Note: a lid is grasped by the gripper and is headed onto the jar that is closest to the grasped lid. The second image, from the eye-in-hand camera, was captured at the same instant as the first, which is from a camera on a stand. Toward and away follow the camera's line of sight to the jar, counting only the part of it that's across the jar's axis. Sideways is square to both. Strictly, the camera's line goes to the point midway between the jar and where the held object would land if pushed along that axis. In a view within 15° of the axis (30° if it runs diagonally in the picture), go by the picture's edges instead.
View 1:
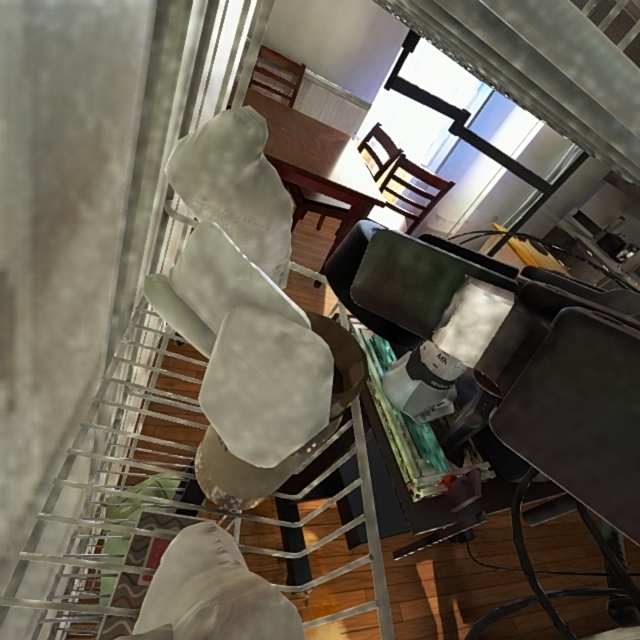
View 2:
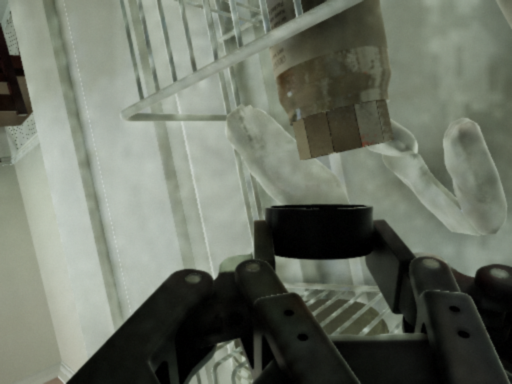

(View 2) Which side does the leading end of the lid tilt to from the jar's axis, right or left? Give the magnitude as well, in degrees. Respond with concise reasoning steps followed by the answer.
Leading end at (317, 206)
10 mm back along its center line: (318, 230)
If it were straight, that would be at (322, 229)
The difference has a component of 4.3 px left
At about 2.4 px/mm, that's 4.3 / 2.4 = 1.8 mm
Its tail end leans asin(1.8 / 10) = 10° that way, so its leading end points right
Final answer: 10° right

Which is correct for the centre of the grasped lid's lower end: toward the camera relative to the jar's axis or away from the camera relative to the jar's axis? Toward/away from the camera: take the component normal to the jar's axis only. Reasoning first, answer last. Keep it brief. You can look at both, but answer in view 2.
View 2: leading end at (317, 206), jar at (345, 151)
View 1: leading end at (374, 300), jar at (322, 351)
Let g be the gap along the axis, d the offset away from view 2's camera, and s the offset to the right in view 2
s ≈ -15.8 mm
In view 2 it looks 20.3 mm out along the axis: 1.0 g + 0.01 d = 20.3
In view 1 it looks 4.2 mm across the axis (right is positive): -1.0 d - 0.02 s = 4.2
Solving: g = 20.3 mm, d = -3.9 mm
Final answer: Toward

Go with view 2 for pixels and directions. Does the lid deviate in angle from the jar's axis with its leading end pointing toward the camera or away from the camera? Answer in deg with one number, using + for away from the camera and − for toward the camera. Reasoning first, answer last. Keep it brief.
If it were straight, the lid would be seen about 97° from end-on
It's seen about 93° from end-on
Its tail end leans 97 - 93 = 4° toward the camera, so its leading end points away from the camera
Final answer: 4
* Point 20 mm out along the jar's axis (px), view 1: (349, 314)
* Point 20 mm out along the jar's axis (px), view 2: (354, 197)
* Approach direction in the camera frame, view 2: [-0.21, -0.98, -0.05]
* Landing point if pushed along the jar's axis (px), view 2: (308, 159)
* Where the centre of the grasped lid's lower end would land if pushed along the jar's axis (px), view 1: (347, 336)

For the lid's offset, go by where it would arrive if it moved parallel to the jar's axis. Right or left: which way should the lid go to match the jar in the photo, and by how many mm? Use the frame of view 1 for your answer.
Left, 3.9 mm

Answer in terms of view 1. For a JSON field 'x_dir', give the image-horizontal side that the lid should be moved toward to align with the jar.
left

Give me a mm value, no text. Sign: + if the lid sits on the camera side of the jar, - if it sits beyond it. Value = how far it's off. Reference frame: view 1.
-15.8

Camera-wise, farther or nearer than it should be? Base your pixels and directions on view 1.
Farther
